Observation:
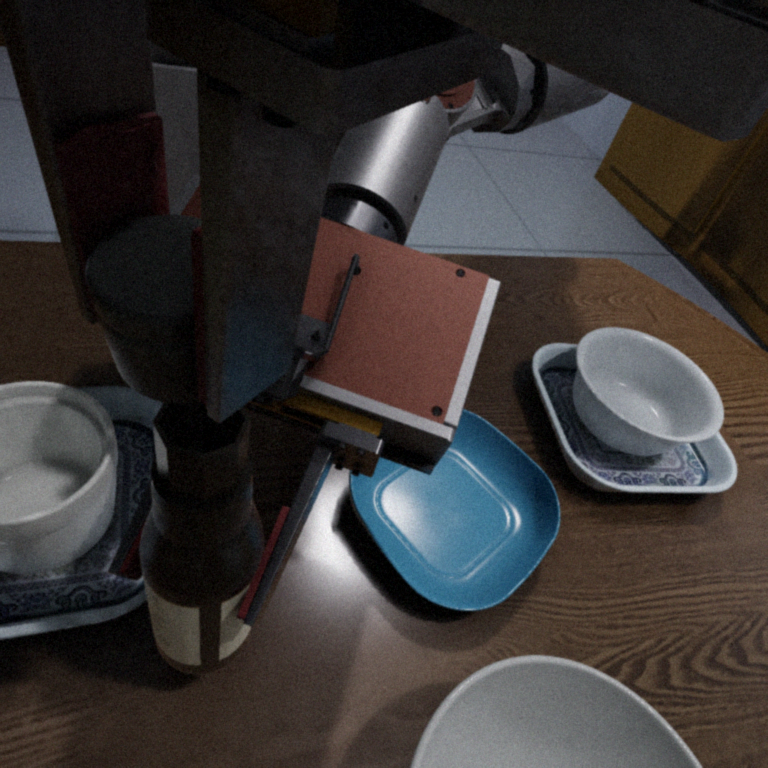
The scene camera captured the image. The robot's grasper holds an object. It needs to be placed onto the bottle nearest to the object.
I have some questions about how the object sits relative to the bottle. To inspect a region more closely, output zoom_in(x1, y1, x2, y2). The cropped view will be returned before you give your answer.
zoom_in(30, 230, 360, 560)
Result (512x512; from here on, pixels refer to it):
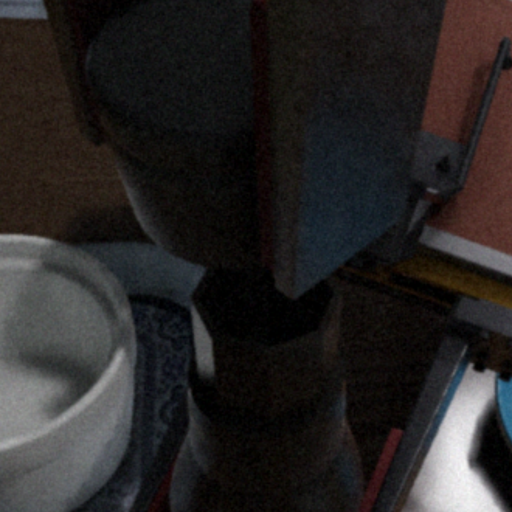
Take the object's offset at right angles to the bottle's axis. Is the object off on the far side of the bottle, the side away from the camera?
No
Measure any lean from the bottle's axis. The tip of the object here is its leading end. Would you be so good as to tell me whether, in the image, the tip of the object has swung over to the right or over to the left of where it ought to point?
It has swung 6.5° over to the right.
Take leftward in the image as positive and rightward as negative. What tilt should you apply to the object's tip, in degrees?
6.5°
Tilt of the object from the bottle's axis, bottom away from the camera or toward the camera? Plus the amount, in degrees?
5.8° away
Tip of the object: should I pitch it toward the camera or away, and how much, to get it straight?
Toward, 5.8°
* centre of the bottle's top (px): (267, 295)
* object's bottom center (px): (244, 182)
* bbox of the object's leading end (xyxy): [133, 106, 351, 269]
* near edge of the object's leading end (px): (247, 268)
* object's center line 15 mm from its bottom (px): (228, 112)
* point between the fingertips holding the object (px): (243, 171)
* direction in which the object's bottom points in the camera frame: [-0.13, 0.58, 0.80]
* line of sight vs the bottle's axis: 38.3°
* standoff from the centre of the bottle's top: 31 mm
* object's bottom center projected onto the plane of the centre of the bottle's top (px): (249, 309)
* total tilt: 8.7°
